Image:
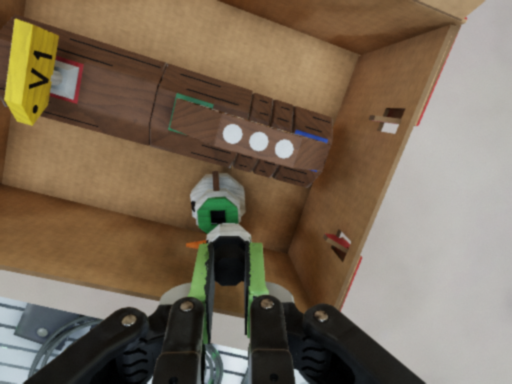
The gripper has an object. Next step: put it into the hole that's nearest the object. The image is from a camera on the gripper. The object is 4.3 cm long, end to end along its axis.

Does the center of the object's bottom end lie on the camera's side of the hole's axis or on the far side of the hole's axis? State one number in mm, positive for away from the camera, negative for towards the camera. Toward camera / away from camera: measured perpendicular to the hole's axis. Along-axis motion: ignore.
+3.3
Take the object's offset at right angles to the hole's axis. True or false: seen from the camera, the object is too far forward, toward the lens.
False
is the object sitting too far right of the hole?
yes
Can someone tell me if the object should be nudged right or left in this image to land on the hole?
It should be nudged left.
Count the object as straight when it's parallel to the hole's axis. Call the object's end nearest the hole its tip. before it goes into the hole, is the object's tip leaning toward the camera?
yes
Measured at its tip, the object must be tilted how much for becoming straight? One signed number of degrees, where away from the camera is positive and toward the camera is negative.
+9.5°
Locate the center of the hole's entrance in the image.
(218, 218)
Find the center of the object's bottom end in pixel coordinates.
(228, 226)
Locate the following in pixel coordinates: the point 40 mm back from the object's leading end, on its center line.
(229, 268)
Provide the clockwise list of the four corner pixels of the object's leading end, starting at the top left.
(223, 221), (234, 221), (233, 231), (222, 231)
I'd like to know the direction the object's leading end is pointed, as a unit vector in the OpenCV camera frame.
[-0.08, -0.42, 0.91]
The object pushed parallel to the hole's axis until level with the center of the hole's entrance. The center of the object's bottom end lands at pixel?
(228, 222)
